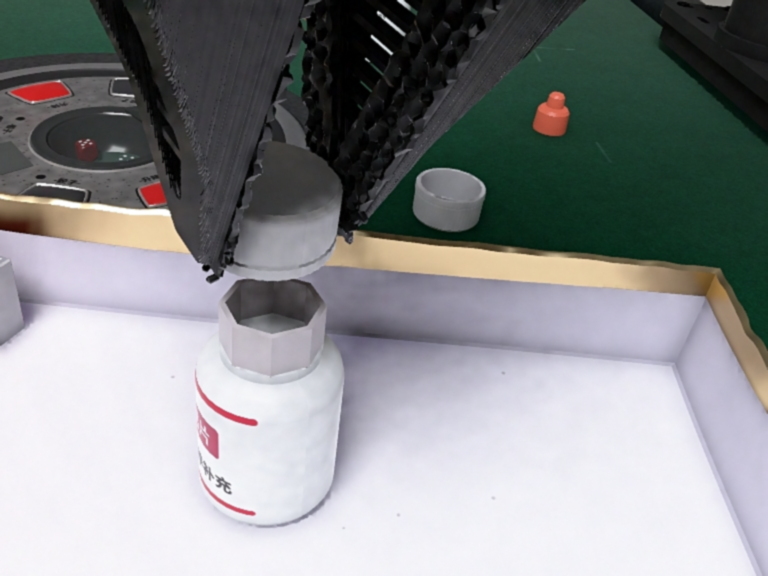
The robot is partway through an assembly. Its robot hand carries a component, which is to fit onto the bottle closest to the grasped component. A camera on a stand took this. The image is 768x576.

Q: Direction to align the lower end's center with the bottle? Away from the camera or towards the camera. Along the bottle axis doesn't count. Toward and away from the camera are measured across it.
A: Away
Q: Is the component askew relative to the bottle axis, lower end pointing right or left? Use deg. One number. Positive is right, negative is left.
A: -3
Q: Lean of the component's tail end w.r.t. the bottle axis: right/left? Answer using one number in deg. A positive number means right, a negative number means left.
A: 3
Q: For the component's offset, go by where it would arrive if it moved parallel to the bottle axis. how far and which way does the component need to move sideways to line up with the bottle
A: 2 mm right
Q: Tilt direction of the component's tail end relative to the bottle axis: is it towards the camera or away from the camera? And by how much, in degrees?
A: Towards, 5°
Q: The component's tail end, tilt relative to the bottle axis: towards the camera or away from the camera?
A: Towards
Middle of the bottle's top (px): [273, 303]
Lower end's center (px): [265, 236]
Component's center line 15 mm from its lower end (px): [271, 176]
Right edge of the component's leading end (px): [335, 242]
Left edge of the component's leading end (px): [193, 230]
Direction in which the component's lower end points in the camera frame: [-0.18, 0.75, 0.63]
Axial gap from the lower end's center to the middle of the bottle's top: 19 mm
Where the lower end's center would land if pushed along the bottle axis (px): [263, 307]
